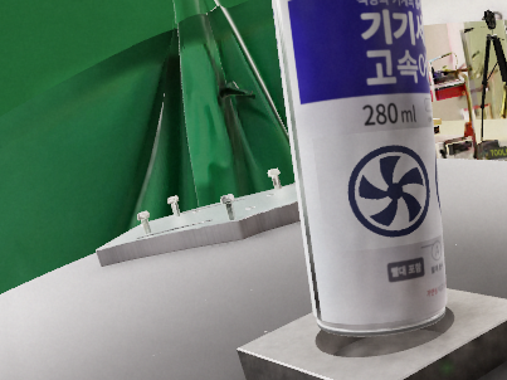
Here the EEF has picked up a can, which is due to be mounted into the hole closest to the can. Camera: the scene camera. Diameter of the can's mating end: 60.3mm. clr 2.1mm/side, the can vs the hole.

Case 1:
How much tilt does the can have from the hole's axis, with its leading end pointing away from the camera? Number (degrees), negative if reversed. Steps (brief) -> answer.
If it were straight, the can would be seen about 70° from end-on
It's seen about 74° from end-on
Its rear end leans 74 - 70 = 4° further from the camera, so its leading end points nearer to the camera
So: -4
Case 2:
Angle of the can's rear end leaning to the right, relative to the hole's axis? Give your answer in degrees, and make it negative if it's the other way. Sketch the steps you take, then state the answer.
Leading end at [381, 316]
50 mm back along its center line: [369, 207]
If it were straight, that would be at [359, 210]
The difference has a component of 11.0 px to the right
At about 2.35 px/mm, that's 11.0 / 2.35 = 4.7 mm
Its rear end leans asin(4.7 / 50) = 5° that way, so its leading end points to the left
So: 5
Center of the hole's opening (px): [384, 326]
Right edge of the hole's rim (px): [453, 313]
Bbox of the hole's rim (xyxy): [315, 300, 454, 357]
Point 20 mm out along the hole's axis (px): [375, 285]
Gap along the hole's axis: 5.1 mm
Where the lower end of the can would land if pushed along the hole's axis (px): [383, 326]
